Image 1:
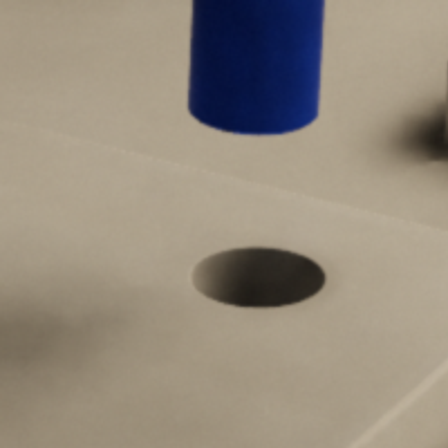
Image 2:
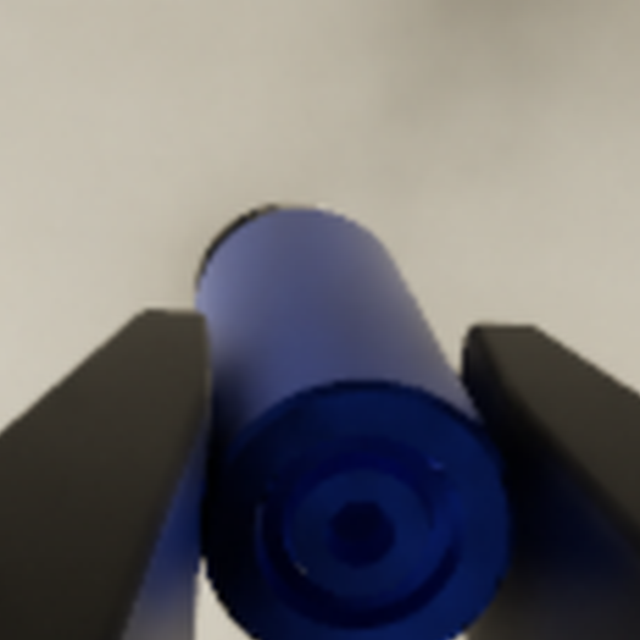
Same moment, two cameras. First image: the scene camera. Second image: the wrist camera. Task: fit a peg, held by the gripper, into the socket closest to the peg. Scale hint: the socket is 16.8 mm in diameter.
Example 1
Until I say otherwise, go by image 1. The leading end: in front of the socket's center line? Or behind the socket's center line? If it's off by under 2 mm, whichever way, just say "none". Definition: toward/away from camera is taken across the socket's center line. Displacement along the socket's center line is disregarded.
In front
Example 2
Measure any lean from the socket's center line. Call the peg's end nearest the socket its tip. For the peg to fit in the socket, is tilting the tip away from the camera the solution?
Yes
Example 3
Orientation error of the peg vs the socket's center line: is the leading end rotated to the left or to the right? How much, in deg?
Left, 1.5°
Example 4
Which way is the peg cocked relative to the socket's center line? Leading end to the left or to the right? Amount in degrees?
Left, 1.5°
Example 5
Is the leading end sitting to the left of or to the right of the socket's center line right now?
Left
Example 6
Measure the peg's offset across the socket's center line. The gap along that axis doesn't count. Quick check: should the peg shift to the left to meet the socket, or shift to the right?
It should shift to the right.
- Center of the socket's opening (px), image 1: (257, 276)
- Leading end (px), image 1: (253, 113)
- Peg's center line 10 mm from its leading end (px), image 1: (256, 36)
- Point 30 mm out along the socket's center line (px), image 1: (262, 58)
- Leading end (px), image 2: (301, 310)
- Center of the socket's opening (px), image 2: (289, 295)
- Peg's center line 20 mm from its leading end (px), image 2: (319, 381)
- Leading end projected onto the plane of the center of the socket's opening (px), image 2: (286, 266)
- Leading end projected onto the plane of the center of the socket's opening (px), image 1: (249, 285)
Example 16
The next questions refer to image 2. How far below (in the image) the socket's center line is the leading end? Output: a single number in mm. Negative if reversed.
-2.6
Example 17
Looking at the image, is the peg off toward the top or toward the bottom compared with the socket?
It's off toward the top of the image.
